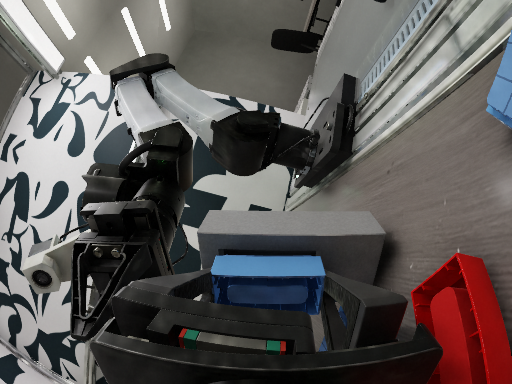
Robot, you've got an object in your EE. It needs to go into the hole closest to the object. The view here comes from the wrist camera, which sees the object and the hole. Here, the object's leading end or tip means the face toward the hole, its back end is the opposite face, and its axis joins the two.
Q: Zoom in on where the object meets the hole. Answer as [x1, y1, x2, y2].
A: [180, 190, 360, 370]
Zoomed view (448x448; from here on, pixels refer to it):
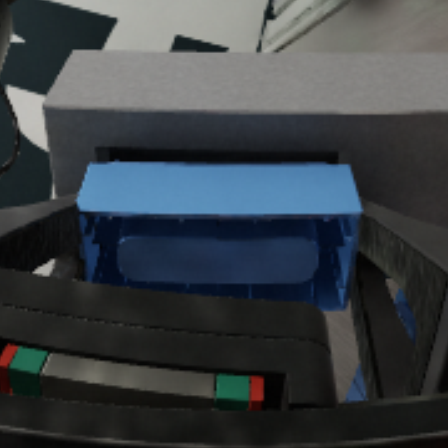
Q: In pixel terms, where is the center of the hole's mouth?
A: (221, 202)
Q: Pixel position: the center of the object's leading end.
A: (219, 203)
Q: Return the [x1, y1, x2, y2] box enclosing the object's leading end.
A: [103, 159, 335, 240]
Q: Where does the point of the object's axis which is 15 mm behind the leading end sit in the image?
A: (218, 241)
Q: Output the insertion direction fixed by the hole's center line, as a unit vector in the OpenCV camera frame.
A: [0.07, -0.35, 0.94]
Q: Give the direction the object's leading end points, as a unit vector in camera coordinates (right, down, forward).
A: [0.06, -0.33, 0.94]
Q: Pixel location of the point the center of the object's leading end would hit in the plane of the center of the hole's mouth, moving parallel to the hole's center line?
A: (219, 195)
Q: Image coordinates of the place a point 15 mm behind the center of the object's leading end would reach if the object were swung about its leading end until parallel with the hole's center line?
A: (217, 241)
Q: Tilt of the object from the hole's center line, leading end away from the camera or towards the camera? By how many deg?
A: 1 degree away
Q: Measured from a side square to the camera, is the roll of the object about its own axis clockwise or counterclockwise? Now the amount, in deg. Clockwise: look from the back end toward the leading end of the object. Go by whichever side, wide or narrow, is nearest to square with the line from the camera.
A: 1 degree counterclockwise
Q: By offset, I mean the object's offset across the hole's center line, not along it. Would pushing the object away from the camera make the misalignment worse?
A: No
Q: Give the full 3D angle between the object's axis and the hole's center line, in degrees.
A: 1
